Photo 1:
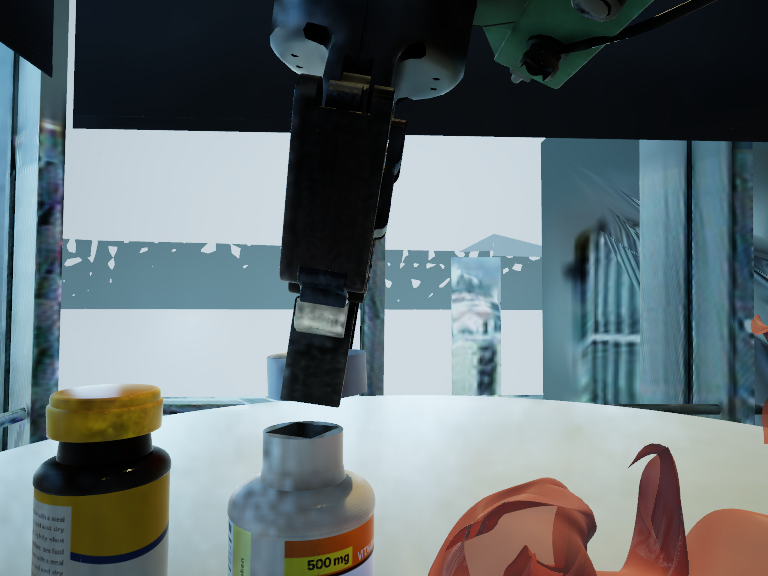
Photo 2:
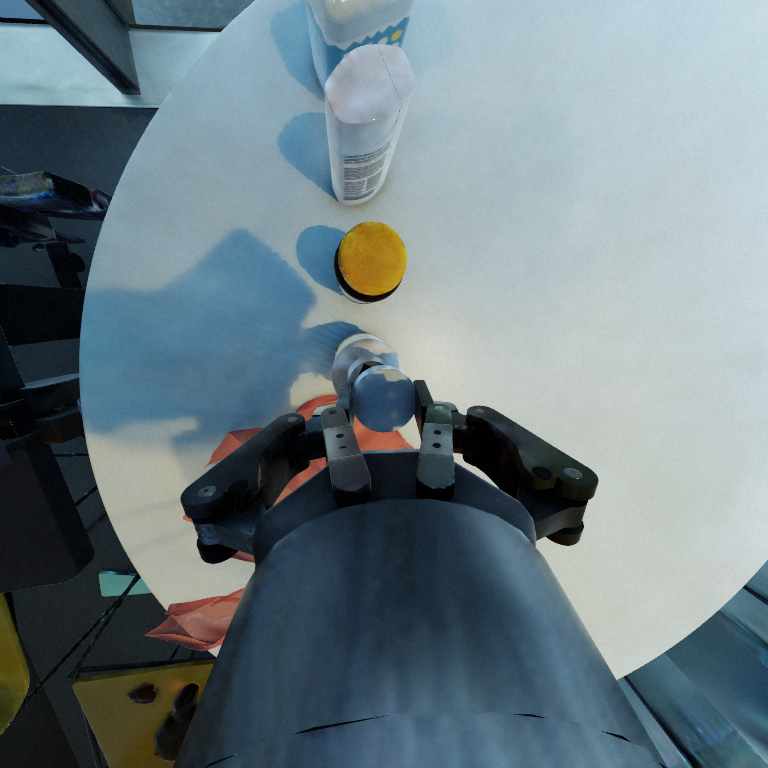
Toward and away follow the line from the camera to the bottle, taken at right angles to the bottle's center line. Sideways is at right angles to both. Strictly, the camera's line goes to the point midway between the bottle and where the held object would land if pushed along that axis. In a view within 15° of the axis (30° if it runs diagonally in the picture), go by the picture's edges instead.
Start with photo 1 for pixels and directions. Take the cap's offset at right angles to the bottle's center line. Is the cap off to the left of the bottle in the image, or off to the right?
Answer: It's off to the right.
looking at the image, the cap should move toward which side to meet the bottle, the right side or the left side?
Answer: the left side
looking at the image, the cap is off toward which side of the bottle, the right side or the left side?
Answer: the right side
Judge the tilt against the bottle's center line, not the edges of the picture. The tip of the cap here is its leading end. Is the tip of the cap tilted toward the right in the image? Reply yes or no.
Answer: yes
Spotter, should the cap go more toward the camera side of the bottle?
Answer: Yes
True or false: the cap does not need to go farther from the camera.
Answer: True
